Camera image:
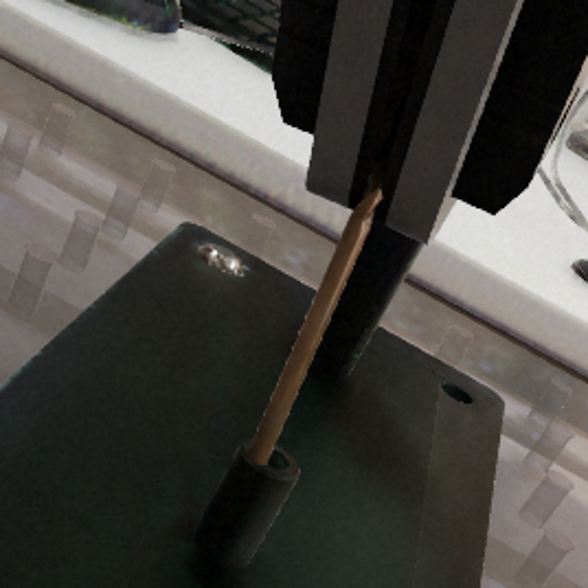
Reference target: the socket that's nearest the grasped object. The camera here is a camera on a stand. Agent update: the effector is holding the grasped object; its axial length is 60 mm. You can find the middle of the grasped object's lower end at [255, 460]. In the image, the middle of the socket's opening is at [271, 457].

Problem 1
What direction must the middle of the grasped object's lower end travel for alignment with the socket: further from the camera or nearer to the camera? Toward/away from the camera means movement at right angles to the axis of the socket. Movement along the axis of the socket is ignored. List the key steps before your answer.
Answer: Leading end at [255, 460], socket at [271, 457]
Gap along the axis ≈ 1.7 mm
Pushed straight in, it lands at [249, 472]
Its miss has a component of 24.3 px nearer to the camera
Scale that way ≈ 3.9 px/mm
Offset = 24.3 / 3.9 = 6.2 mm
Answer: Further
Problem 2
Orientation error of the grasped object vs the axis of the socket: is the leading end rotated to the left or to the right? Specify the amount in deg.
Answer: Right, 5°
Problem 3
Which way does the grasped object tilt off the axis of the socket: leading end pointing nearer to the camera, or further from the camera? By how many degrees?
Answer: Nearer, 14°
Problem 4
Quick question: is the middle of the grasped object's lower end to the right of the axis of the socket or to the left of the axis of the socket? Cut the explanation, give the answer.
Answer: Left
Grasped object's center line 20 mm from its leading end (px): [329, 292]
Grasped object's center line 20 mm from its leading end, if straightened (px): [339, 308]
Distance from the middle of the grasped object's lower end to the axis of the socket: 6.4 mm
